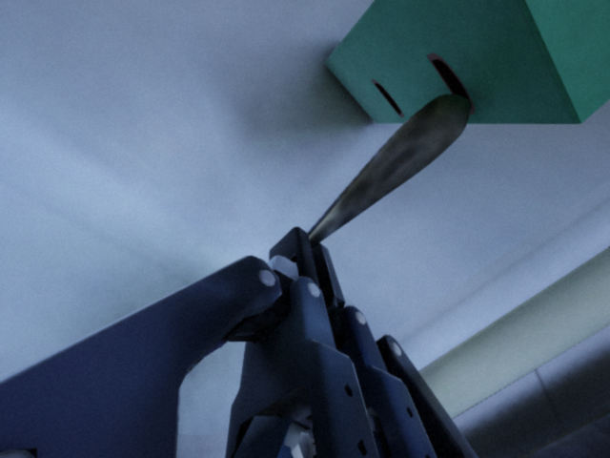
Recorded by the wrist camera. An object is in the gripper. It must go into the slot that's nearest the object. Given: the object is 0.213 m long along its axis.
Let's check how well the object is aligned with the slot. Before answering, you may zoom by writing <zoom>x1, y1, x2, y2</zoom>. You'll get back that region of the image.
<zoom>290, 0, 570, 280</zoom>
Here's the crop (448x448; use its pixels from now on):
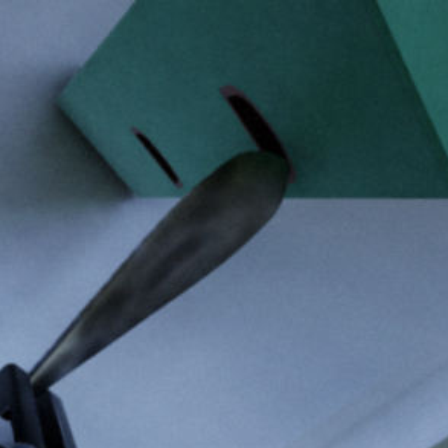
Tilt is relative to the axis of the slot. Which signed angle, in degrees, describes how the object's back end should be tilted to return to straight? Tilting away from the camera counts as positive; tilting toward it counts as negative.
-4°
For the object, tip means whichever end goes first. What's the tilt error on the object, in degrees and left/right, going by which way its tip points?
5° right
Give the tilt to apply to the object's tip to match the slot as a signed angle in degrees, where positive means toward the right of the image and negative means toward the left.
-5°
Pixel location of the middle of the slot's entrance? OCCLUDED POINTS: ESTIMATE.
[263, 136]
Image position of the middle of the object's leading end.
[284, 161]
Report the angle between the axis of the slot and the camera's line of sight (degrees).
62 deg
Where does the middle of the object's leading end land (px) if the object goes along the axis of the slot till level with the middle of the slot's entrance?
[292, 154]
